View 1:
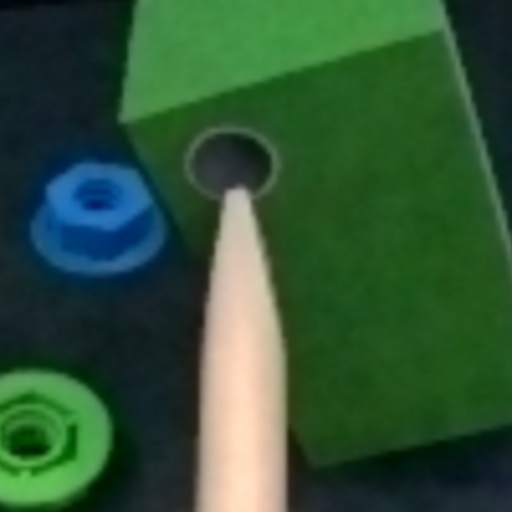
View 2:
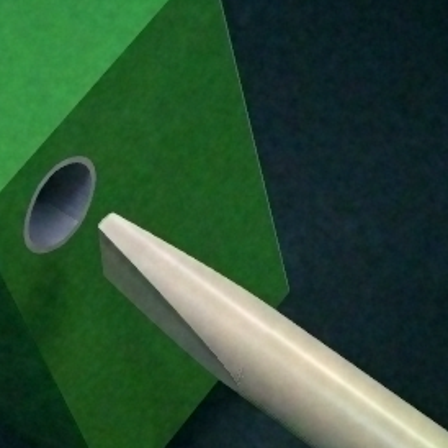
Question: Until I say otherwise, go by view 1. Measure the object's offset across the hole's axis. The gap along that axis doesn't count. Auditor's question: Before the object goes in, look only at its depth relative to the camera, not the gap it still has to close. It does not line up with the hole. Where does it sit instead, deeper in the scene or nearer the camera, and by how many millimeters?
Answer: Deeper in the scene, 4.6 mm

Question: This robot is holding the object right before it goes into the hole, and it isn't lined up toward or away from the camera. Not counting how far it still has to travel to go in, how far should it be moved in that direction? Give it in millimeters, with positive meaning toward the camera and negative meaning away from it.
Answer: +4.6 mm

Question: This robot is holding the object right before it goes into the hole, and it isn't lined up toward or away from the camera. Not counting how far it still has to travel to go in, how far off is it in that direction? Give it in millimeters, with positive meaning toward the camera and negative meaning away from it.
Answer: -4.6 mm

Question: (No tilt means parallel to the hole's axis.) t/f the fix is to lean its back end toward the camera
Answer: true

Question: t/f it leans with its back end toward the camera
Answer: false

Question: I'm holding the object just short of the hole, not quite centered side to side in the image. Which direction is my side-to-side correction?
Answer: Leftward.

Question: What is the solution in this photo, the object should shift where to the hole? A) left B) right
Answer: A

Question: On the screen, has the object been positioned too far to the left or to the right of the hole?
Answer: It has been positioned too far to the right.
